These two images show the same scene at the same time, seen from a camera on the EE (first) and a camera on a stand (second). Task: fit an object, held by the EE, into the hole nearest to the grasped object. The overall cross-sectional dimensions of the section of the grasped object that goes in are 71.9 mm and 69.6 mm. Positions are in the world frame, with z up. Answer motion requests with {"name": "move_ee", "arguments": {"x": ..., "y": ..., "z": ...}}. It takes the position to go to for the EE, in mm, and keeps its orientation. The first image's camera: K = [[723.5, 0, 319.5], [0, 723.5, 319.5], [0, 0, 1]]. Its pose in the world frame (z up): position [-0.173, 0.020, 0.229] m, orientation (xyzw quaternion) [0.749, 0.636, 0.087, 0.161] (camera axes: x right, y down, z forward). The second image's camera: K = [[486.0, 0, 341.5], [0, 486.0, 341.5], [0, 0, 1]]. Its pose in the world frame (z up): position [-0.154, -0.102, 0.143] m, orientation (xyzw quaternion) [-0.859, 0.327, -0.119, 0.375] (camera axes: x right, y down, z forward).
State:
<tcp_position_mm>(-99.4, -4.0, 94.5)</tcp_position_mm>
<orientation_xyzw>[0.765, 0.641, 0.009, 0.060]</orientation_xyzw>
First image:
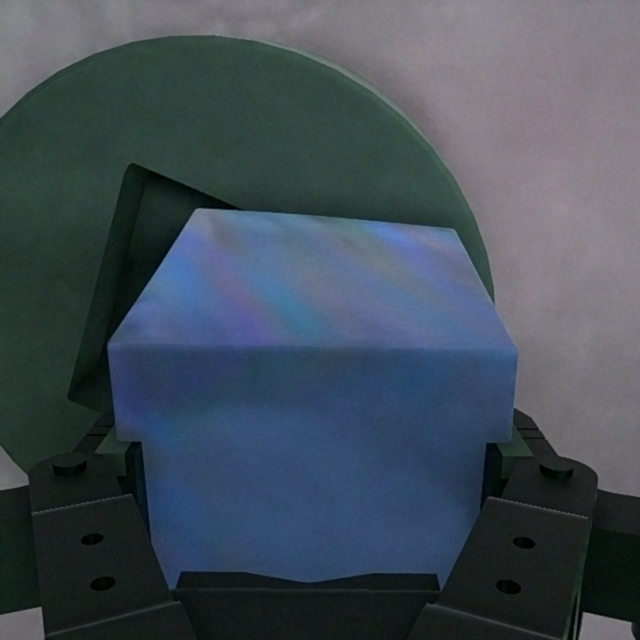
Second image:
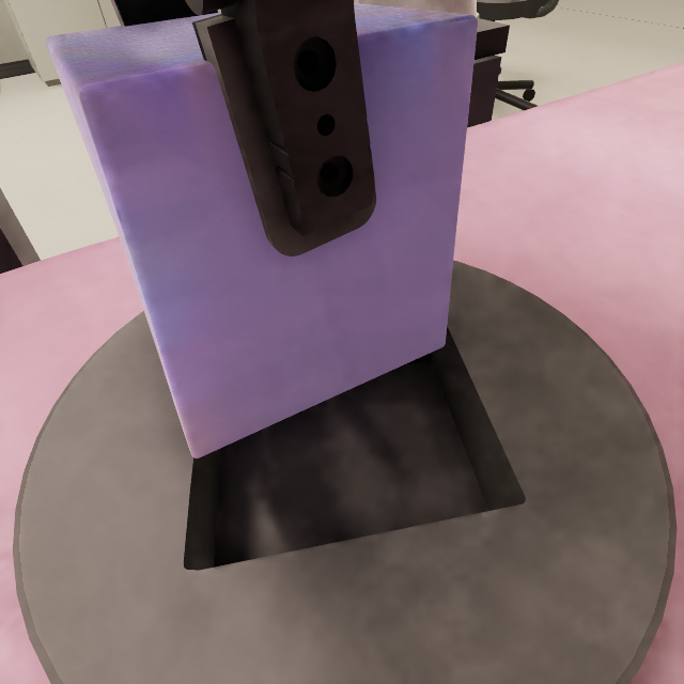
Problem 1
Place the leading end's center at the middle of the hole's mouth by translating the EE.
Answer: {"name": "move_ee", "arguments": {"x": -104.6, "y": -35.2, "z": 89.9}}

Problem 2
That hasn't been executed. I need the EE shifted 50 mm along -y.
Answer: {"name": "move_ee", "arguments": {"x": -99.4, "y": -54.0, "z": 94.5}}

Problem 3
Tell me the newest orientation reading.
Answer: [0.765, 0.641, 0.009, 0.060]
